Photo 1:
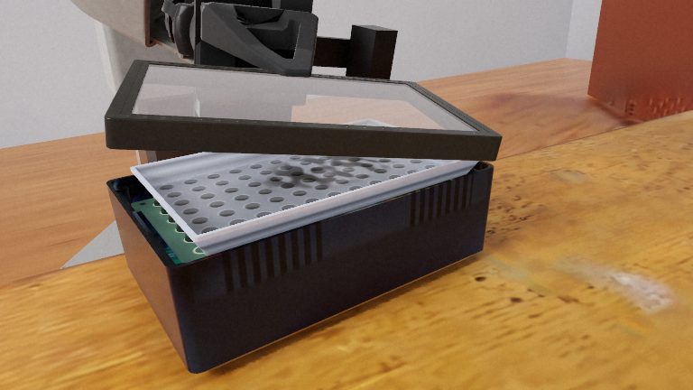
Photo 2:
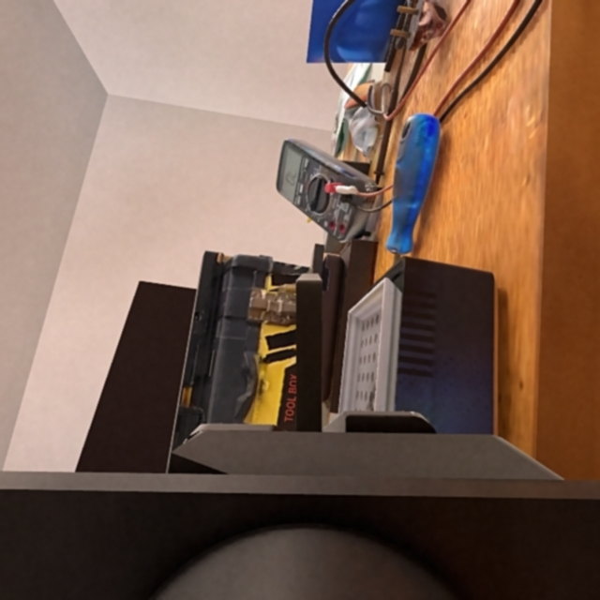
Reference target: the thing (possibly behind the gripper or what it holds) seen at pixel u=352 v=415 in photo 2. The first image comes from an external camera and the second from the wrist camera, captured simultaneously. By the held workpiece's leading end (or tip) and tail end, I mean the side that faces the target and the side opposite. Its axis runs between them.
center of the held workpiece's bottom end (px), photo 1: (300, 117)
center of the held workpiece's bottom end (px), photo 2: (319, 411)
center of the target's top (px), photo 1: (307, 160)
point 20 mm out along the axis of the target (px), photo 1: (305, 114)
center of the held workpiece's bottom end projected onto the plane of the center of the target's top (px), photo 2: (354, 415)
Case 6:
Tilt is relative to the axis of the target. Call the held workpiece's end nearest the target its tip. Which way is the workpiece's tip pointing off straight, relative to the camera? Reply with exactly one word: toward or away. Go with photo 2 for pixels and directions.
toward
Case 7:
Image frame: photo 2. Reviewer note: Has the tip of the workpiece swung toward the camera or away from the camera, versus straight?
The tip has swung 7° toward the camera.
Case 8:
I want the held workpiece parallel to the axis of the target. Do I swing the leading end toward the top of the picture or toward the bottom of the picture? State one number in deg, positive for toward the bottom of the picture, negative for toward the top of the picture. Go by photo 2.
7
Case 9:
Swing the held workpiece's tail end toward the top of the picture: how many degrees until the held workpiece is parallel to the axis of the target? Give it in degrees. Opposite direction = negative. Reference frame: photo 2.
7
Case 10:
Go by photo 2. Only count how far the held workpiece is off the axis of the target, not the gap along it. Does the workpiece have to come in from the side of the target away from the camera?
No
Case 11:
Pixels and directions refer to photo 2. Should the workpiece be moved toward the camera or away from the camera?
away from the camera
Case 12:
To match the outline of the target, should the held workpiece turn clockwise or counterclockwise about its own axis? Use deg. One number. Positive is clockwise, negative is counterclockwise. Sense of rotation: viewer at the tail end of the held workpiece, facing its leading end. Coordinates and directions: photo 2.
-19
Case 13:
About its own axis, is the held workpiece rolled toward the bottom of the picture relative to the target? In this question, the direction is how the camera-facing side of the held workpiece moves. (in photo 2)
yes
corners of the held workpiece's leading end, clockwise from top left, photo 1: (134, 81), (411, 100), (498, 161), (104, 149)
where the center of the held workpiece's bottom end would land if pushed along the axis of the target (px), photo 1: (303, 158)
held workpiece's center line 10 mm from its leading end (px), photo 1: (302, 94)
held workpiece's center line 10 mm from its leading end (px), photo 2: (299, 410)
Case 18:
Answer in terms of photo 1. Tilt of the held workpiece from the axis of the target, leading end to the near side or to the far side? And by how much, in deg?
2° to the far side
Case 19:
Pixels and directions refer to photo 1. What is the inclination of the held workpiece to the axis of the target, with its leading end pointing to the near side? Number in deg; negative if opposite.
-2
